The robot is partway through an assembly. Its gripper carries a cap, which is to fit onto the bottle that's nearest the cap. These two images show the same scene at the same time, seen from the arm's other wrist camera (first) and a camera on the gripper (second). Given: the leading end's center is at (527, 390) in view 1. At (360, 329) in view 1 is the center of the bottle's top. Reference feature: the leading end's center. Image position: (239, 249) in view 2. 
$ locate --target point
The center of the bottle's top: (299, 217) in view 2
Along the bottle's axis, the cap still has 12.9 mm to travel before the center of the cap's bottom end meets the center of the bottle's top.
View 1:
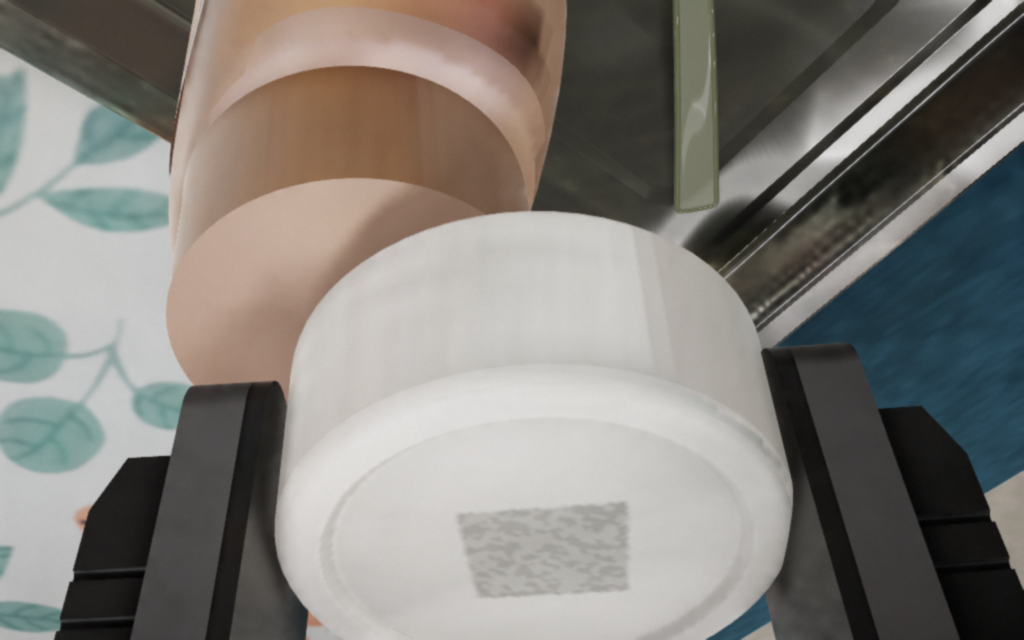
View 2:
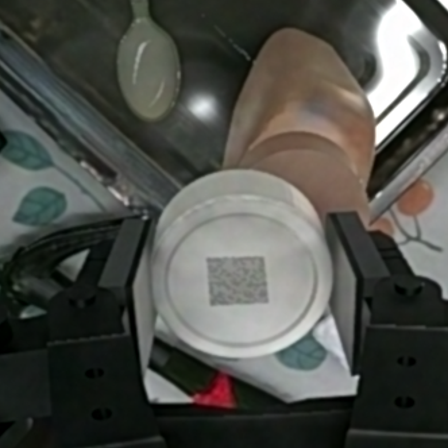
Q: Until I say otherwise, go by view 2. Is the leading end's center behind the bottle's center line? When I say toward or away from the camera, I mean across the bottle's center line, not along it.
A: yes
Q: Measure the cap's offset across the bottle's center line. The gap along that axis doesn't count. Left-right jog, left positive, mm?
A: -15 mm
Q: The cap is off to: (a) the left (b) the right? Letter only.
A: a
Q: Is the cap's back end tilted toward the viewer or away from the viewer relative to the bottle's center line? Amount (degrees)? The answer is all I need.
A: 0°
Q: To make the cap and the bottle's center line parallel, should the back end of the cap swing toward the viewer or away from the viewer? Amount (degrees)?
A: 0°
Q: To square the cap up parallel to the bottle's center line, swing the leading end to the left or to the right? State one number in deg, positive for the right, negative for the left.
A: 4
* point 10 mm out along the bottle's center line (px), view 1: (360, 406)
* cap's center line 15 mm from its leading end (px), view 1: (535, 528)
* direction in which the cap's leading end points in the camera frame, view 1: [-0.04, -0.70, 0.72]
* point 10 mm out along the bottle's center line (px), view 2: (301, 232)
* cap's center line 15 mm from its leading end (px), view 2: (240, 277)
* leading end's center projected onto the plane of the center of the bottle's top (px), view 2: (241, 229)
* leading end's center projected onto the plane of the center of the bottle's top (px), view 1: (512, 291)
